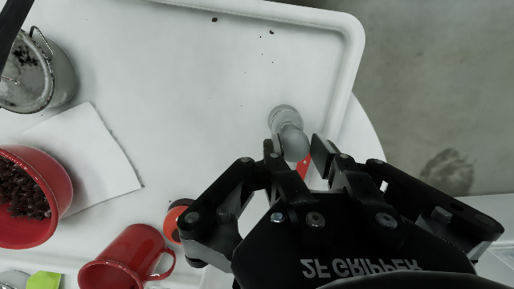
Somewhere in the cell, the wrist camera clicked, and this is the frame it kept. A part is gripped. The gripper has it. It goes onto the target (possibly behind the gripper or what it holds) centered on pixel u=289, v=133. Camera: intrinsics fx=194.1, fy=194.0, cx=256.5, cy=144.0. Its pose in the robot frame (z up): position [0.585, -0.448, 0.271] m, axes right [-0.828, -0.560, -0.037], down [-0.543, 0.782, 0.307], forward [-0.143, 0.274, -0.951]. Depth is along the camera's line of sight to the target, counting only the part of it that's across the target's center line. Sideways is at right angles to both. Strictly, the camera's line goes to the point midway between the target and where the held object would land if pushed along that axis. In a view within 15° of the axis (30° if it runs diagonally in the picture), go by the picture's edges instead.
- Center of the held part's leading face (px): (292, 145)
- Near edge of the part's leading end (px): (286, 131)
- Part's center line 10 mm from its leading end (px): (294, 149)
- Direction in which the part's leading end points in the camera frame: [-0.02, -0.39, 0.92]

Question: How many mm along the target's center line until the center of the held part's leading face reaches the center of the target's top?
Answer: Can't tell exactly from this far: about 14 to 35 mm. A closer look would help.
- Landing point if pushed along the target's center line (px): (288, 136)

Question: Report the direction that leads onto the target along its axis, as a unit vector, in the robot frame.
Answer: [0.00, 0.00, -1.00]

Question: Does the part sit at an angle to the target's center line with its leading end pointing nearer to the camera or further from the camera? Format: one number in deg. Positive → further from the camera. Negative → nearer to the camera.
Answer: -6

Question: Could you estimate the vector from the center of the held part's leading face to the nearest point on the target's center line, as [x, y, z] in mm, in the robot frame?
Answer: [0.8, -3.5, 0.0]

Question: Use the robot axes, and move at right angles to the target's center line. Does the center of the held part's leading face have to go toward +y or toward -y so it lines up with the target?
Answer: -y

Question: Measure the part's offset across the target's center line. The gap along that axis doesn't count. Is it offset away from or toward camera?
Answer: Away

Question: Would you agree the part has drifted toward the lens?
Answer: No

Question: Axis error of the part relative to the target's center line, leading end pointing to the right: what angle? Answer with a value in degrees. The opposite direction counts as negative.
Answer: 0
